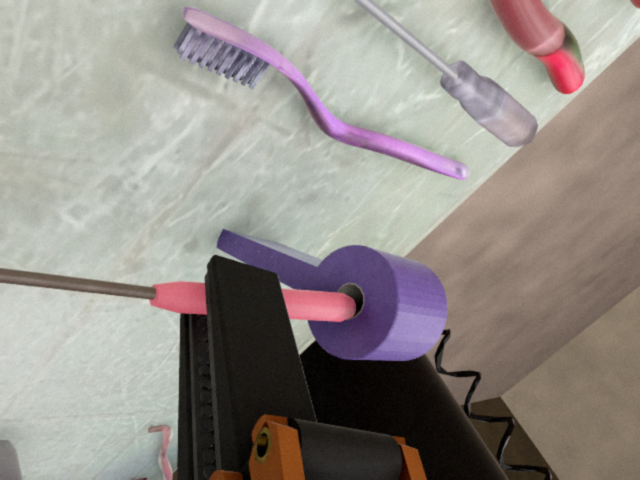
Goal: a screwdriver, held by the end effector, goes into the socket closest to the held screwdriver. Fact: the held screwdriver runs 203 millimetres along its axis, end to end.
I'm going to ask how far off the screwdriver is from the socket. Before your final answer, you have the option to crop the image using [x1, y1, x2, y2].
[270, 250, 390, 370]
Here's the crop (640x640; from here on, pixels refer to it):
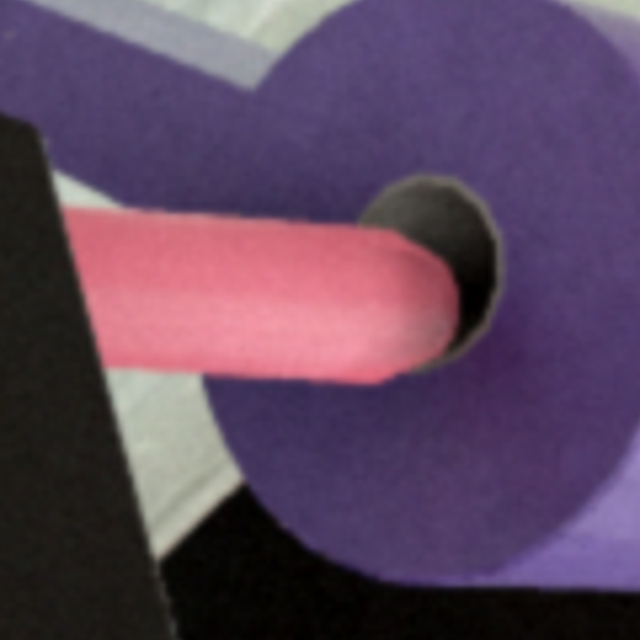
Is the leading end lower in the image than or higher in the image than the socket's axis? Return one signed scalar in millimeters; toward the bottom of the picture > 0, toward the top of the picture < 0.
2.3
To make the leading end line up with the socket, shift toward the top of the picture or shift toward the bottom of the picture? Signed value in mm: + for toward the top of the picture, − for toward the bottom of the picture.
2.3
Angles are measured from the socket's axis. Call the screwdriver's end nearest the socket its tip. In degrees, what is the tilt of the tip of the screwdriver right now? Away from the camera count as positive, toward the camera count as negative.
-10°
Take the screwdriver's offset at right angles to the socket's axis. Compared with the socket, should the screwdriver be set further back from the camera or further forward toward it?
Further back
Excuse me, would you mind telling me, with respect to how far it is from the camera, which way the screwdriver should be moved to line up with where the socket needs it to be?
Farther from the camera
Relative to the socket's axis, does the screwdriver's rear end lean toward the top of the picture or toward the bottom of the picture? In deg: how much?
Down, 2°
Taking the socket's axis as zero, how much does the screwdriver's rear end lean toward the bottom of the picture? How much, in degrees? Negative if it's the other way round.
2
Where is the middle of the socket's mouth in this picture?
(421, 272)
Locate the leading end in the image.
(422, 308)
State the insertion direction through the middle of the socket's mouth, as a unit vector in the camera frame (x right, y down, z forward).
[0.62, 0.17, 0.77]
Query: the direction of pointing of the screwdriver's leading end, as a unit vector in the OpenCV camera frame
[0.75, 0.14, 0.64]
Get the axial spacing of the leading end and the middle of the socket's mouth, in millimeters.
2.9 mm
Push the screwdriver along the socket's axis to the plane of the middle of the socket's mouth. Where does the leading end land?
(448, 312)
